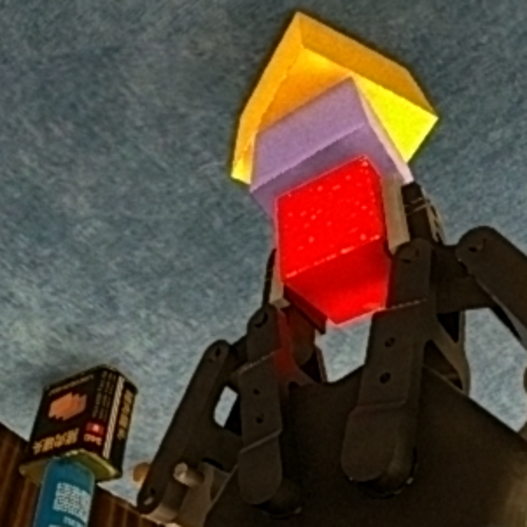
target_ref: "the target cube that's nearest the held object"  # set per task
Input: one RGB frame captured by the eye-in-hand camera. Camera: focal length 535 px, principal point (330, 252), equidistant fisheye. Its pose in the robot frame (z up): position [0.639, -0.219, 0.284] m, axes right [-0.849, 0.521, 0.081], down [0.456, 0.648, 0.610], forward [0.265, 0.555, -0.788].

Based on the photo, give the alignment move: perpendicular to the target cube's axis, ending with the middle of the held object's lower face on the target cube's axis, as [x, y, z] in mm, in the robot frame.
[2.4, 4.7, 0.0]

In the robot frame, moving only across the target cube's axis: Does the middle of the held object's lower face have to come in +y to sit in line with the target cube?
Yes

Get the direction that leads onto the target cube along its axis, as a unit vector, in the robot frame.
[0.00, 0.00, -1.00]

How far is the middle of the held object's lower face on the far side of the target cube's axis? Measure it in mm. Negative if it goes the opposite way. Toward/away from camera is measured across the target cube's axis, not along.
-5

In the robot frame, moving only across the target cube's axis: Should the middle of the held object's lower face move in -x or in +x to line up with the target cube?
+x

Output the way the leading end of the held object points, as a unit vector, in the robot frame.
[-0.11, -0.21, -0.97]

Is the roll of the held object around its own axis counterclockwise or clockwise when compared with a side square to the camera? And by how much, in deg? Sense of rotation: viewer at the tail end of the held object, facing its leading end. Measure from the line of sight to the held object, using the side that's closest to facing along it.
23 degrees counterclockwise

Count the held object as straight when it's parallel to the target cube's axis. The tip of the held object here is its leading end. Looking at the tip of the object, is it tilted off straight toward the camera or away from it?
Toward

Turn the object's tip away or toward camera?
away

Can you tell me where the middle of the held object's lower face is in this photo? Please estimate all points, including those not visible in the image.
(344, 205)

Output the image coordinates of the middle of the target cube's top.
(343, 207)

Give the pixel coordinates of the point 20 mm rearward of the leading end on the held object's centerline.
(350, 249)

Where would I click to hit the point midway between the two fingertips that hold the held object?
(350, 230)

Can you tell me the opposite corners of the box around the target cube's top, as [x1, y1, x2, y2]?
[247, 120, 431, 279]

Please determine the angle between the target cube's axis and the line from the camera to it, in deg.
33

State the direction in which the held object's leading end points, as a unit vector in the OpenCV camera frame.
[-0.09, -0.78, 0.62]

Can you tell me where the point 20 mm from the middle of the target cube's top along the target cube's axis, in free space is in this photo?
(348, 239)

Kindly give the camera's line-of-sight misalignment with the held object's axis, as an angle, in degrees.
47

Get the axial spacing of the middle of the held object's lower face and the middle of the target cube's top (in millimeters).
7

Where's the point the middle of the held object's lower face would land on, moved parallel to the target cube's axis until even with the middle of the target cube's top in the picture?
(342, 194)
